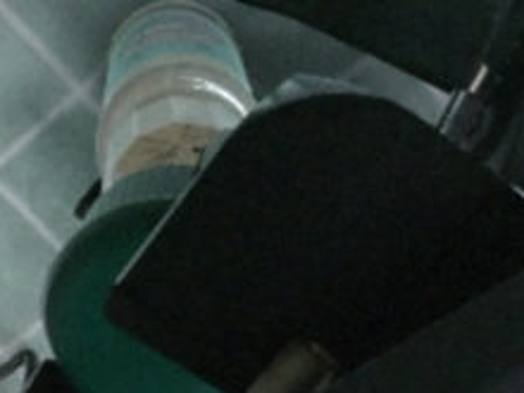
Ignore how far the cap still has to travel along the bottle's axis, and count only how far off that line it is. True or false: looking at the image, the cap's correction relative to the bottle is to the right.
True

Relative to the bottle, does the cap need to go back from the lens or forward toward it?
Forward toward the lens, 2.0 mm.

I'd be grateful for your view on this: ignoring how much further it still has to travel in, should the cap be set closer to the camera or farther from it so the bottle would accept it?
closer

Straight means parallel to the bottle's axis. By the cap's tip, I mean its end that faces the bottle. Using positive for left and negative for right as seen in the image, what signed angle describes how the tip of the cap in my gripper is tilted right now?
-4.0°
